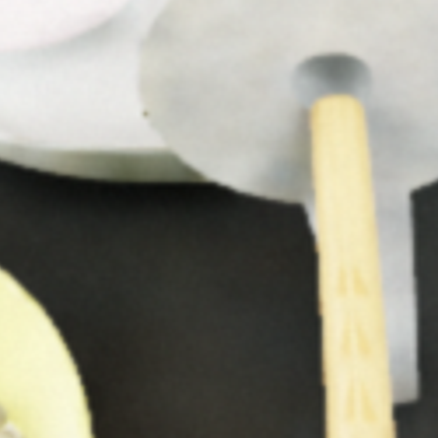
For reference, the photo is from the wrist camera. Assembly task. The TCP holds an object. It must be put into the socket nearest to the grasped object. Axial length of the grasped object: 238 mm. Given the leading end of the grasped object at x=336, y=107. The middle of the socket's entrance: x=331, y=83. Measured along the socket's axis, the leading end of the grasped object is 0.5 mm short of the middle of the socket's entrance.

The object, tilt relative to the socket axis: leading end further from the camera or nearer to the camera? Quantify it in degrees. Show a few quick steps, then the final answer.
Leading end at x=336, y=107
30 mm back along its center line: x=351, y=300
If it were straight, that would be at x=353, y=275
The difference has a component of 27.3 px further from the camera
At about 5.22 px/mm, that's 27.3 / 5.22 = 5.2 mm
Its back end leans asin(5.2 / 30) = 10° that way, so its leading end points nearer to the camera
=> 10° nearer
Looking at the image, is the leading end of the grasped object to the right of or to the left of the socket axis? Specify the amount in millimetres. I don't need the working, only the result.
0.3 mm right
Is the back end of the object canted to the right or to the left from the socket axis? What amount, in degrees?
1° left
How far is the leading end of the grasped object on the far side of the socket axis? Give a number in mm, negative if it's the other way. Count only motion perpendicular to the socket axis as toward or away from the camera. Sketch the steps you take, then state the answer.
Leading end at x=336, y=107, socket at x=331, y=83
Gap along the axis ≈ 0.5 mm
Pushed straight in, it lands at x=336, y=104
Its miss has a component of 21.9 px further from the camera
Scale that way ≈ 5.57 px/mm
Offset = 21.9 / 5.57 = 3.9 mm
=> 3.9
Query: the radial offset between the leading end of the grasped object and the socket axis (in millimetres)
3.9
